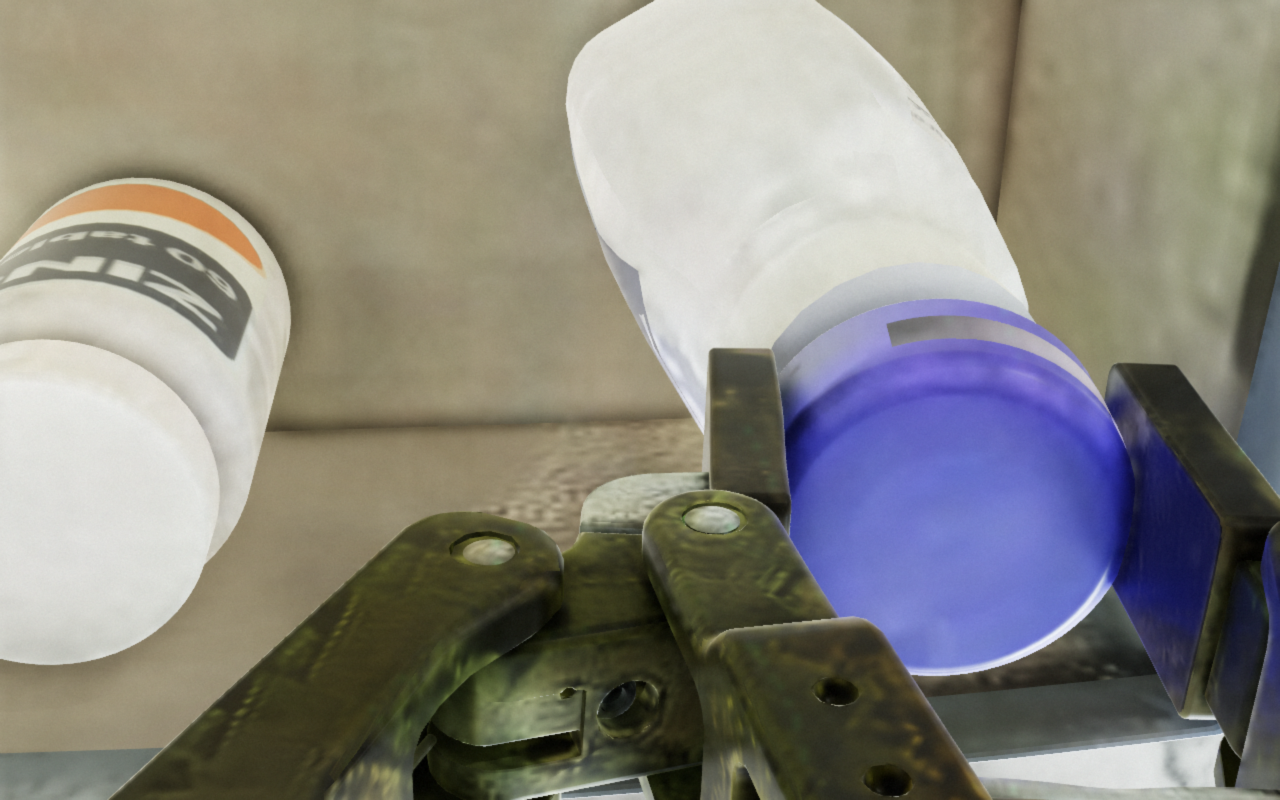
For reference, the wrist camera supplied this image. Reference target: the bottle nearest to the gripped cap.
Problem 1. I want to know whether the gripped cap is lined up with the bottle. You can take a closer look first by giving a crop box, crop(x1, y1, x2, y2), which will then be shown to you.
crop(660, 120, 1190, 650)
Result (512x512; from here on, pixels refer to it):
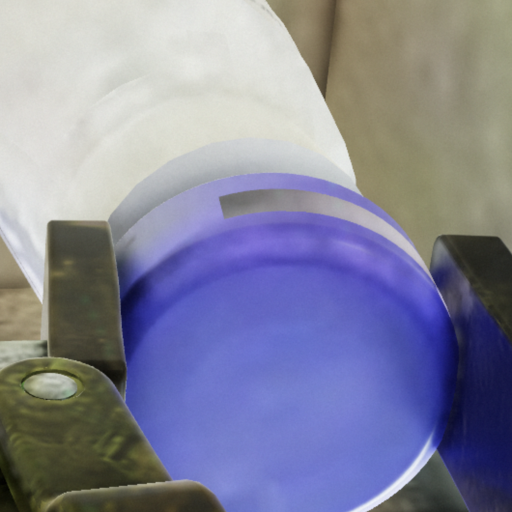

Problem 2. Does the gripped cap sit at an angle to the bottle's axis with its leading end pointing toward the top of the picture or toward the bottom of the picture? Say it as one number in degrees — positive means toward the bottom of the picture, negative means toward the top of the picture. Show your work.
Leading end at [255, 322]
10 mm back along its center line: [267, 365]
If it were straight, that would be at [282, 360]
The difference has a component of 5.7 px toward the bottom of the picture
At about 8.06 px/mm, that's 5.7 / 8.06 = 0.7 mm
Its tail end leans asin(0.7 / 10) = 4° that way, so its leading end points toward the top of the picture
So: -4

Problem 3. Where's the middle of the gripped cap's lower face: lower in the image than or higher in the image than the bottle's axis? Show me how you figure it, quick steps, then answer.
Leading end at [255, 322], bottle at [236, 279]
Gap along the axis ≈ 5.9 mm
Pushed straight on, it lands at [241, 302]
Its miss has a component of 22.7 px toward the bottom of the picture
Scale that way ≈ 7.58 px/mm
Offset = 22.7 / 7.58 = 3.0 mm
So: Lower

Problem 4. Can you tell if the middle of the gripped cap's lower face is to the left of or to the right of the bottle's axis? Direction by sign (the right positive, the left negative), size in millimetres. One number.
0.9

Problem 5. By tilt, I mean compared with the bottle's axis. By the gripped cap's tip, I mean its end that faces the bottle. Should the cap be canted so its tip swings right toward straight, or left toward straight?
Left
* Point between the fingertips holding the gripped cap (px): [260, 298]
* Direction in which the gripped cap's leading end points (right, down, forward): [0.04, -0.45, 0.89]
